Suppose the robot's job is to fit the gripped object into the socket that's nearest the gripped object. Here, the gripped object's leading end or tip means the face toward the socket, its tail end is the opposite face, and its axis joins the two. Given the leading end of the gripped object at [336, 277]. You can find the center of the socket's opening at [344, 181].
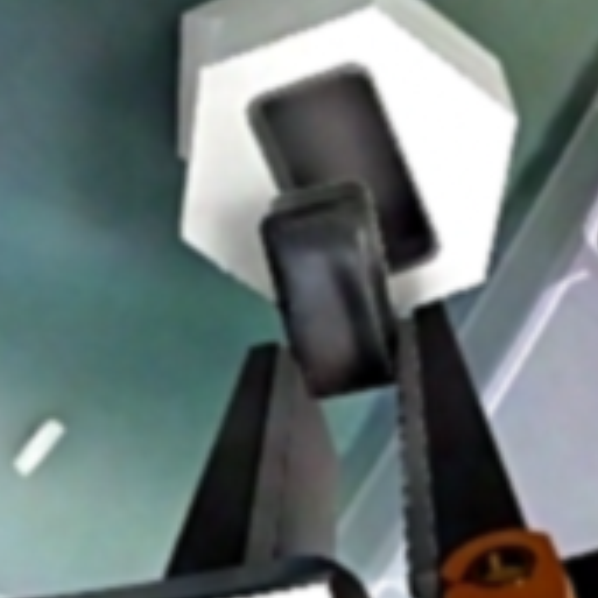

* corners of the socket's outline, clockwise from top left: [247, 108], [363, 65], [438, 251], [327, 289]
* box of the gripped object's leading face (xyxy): [263, 175, 408, 373]
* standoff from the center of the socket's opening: 3 mm
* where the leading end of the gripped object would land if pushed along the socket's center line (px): [337, 267]
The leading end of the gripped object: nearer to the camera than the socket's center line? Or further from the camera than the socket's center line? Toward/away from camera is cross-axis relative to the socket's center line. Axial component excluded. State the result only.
further
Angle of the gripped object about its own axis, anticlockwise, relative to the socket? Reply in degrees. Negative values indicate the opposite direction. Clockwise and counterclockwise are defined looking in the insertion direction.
-8
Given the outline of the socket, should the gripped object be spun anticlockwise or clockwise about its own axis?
anticlockwise
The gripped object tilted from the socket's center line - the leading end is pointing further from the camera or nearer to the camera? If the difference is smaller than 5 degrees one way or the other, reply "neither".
further
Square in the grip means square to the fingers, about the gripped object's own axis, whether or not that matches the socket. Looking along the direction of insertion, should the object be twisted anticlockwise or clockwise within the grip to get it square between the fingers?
anticlockwise
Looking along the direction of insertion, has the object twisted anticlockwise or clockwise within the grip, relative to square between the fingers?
clockwise
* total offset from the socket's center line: 13 mm
